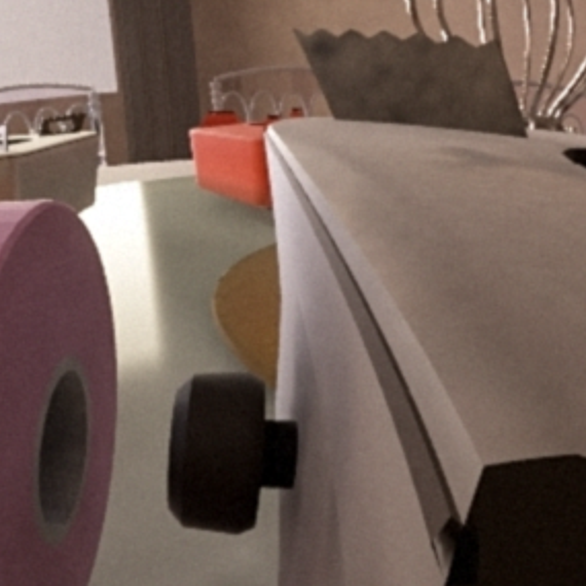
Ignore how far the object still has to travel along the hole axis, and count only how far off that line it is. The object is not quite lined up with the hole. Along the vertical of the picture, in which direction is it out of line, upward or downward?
Upward
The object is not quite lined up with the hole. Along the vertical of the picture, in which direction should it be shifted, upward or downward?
Downward
